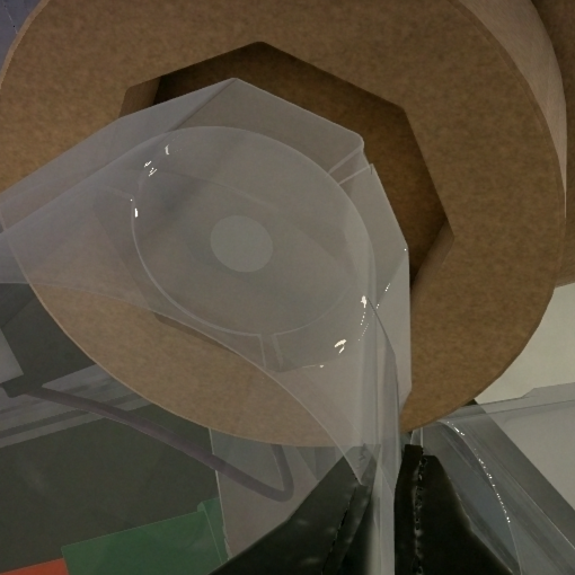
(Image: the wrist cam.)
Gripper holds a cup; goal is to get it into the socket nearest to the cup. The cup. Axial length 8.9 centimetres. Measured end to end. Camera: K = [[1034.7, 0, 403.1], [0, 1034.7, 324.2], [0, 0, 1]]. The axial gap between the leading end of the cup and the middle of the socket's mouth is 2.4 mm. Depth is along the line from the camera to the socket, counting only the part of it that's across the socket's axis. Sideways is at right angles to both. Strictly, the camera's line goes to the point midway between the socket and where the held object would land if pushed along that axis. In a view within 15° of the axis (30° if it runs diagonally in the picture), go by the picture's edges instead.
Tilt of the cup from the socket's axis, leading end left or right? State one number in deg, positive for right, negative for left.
-1
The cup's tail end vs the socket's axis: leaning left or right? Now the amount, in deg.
right, 1°
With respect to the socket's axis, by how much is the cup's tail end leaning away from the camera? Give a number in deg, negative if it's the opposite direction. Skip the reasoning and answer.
-1
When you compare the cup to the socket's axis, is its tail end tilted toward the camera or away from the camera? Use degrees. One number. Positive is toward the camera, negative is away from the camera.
1
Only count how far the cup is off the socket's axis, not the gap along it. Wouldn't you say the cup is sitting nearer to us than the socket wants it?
No
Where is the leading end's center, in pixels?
(246, 235)
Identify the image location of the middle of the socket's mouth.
(270, 223)
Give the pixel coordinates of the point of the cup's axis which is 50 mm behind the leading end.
(171, 377)
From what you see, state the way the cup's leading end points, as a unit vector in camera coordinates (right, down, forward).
[0.11, -0.53, 0.84]
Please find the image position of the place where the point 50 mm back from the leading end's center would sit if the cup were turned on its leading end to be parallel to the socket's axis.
(166, 381)
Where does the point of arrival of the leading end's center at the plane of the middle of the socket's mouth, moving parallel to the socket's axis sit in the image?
(249, 230)
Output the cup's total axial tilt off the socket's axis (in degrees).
2°
